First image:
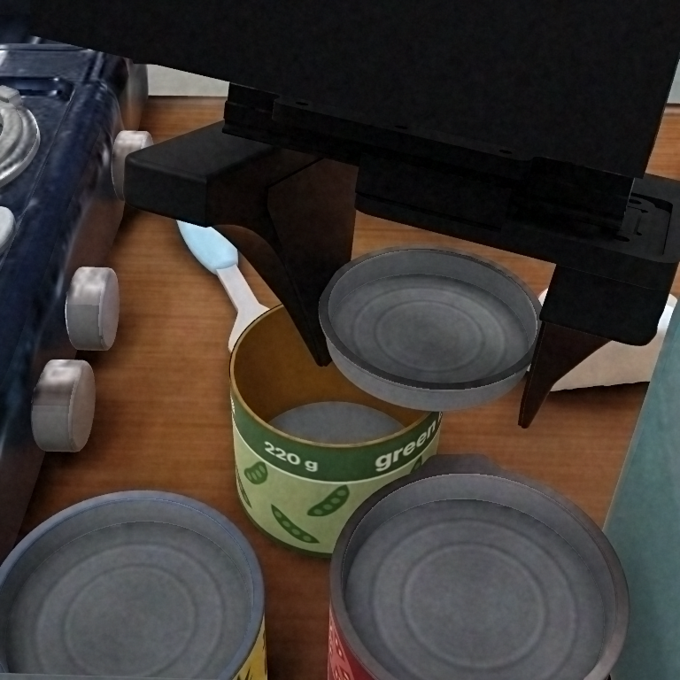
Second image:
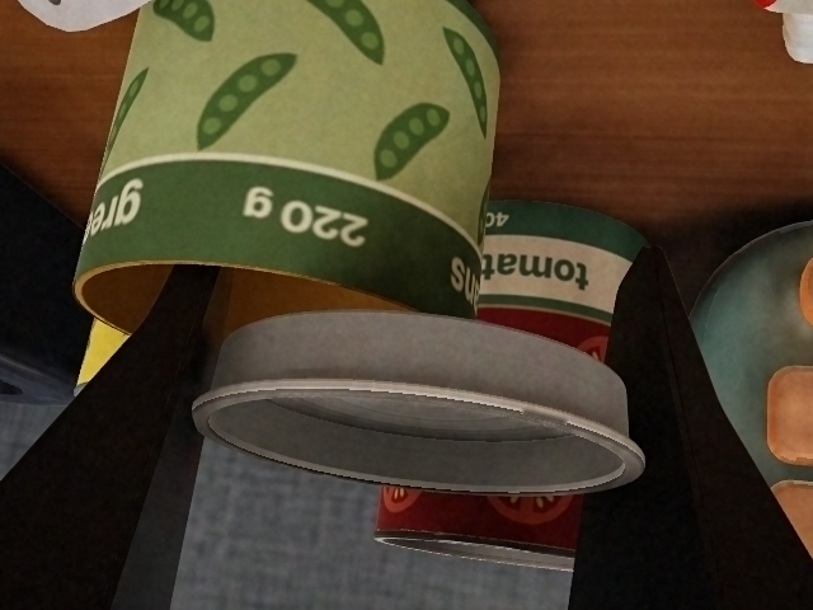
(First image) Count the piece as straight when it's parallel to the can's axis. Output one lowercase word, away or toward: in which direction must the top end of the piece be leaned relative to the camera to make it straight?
toward
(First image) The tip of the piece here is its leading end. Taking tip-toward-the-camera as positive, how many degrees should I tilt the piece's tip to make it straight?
-3 degrees
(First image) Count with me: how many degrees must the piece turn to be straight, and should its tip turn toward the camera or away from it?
3 degrees, away from the camera.
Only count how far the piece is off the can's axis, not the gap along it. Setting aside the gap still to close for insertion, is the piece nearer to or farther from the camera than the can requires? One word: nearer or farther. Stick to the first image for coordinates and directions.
farther
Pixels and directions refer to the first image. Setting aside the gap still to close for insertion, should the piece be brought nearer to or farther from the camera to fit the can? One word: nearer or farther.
nearer
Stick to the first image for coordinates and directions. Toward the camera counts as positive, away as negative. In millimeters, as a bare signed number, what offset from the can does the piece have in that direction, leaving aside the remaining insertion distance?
-5.6
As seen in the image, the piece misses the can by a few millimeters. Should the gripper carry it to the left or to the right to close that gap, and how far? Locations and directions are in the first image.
To the left, 25.2 mm
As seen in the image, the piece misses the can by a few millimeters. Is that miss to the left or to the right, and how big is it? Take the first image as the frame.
To the right, 25.2 mm
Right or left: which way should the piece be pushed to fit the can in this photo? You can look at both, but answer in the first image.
It should be pushed to the left.
